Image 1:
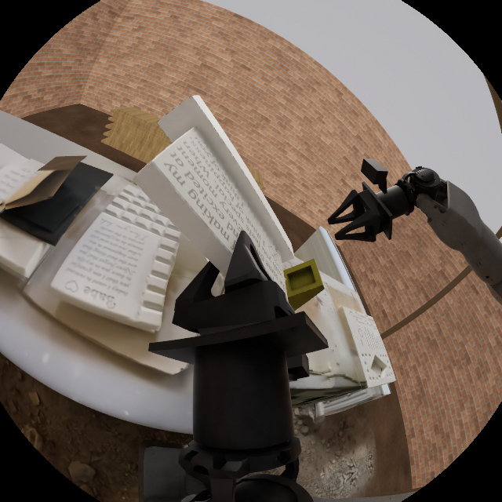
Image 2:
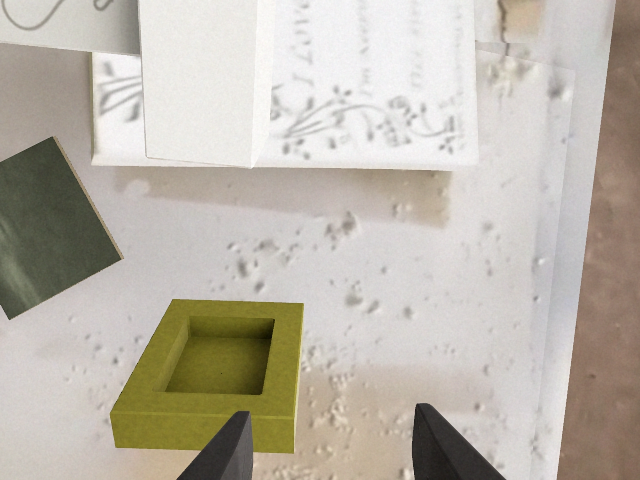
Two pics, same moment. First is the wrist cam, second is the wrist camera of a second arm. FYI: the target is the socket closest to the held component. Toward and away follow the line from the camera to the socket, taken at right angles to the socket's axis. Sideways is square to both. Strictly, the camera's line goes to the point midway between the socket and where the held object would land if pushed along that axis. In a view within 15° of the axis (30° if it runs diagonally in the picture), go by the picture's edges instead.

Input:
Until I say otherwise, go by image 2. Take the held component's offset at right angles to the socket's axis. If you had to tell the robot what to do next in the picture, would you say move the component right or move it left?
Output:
I'd say move it left.
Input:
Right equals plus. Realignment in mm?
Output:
-2.2 mm
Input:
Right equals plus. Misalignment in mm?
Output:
2.2 mm
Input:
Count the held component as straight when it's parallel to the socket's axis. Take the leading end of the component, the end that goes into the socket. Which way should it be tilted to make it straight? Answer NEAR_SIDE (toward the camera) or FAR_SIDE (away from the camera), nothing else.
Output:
NEAR_SIDE
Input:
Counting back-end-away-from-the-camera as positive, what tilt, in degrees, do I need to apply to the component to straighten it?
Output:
2 degrees
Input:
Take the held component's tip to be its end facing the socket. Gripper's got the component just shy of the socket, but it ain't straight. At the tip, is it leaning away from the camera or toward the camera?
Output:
Away
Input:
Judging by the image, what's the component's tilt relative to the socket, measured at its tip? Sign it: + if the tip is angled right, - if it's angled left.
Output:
-4°
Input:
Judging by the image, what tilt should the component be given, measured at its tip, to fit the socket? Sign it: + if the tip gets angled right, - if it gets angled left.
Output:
4°
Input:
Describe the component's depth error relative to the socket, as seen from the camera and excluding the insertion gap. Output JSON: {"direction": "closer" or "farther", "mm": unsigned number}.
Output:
{"direction": "farther", "mm": 7.5}
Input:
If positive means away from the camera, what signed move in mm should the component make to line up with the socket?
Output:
-7.5 mm
